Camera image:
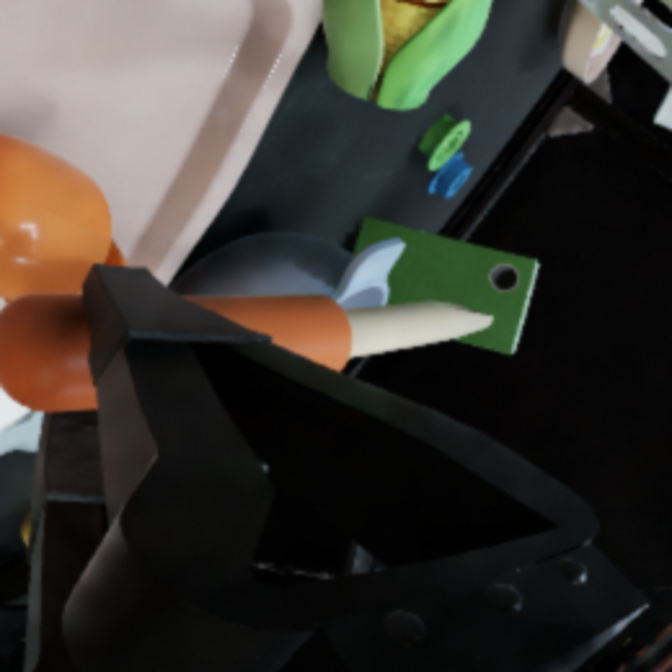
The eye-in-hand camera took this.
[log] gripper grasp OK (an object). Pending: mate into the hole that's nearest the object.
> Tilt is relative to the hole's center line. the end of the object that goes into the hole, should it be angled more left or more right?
left

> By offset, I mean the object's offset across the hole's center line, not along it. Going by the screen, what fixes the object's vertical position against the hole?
Bring it higher

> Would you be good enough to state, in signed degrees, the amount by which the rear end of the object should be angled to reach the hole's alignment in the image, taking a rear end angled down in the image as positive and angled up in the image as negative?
-4°

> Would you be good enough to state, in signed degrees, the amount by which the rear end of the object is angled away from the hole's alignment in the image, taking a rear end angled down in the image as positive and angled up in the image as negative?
+4°

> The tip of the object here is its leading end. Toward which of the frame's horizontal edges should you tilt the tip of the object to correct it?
Toward the bottom edge

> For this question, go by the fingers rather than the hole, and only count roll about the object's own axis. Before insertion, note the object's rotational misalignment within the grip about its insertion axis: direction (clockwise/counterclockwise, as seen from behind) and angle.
Counterclockwise, 20°
